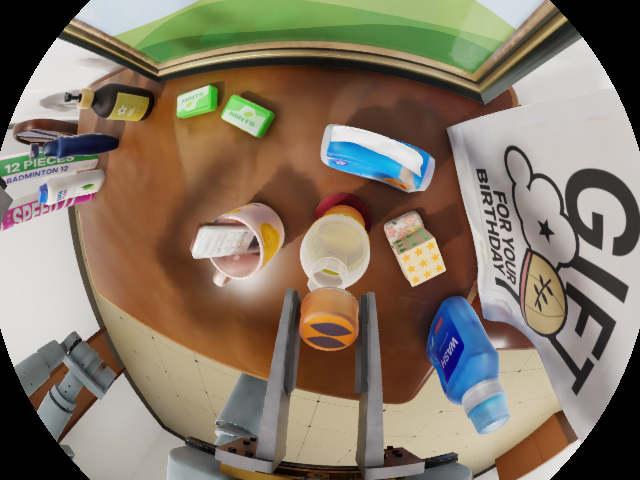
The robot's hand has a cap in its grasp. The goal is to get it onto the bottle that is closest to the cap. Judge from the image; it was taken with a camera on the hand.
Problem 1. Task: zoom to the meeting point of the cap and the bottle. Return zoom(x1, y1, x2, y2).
zoom(270, 230, 400, 360)
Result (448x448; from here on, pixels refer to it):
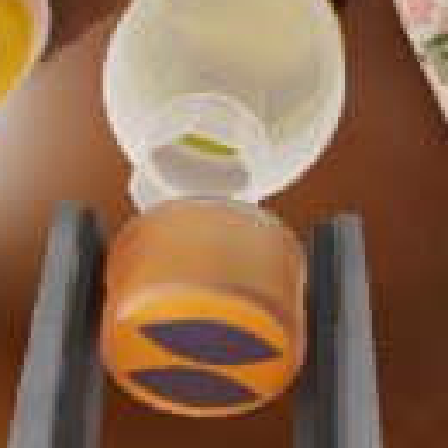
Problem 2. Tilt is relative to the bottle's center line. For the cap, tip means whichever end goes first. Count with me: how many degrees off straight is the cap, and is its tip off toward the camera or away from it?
5.1 degrees, toward the camera.
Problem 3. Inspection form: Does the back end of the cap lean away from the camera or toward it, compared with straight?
The back end leans 5.1° away from the camera.
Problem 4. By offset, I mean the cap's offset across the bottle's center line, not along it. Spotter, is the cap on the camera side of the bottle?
Yes
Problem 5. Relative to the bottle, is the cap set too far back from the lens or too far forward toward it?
Too far forward toward the lens, 2.7 mm.
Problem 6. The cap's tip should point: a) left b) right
b
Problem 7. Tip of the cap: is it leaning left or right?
Left.
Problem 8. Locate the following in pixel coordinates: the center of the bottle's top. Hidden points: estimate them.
(195, 189)
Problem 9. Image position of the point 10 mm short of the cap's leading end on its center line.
(204, 313)
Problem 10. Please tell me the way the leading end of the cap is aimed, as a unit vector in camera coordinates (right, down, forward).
[0.07, -0.41, 0.91]
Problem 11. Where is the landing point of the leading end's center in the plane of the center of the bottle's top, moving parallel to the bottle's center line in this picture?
(224, 184)
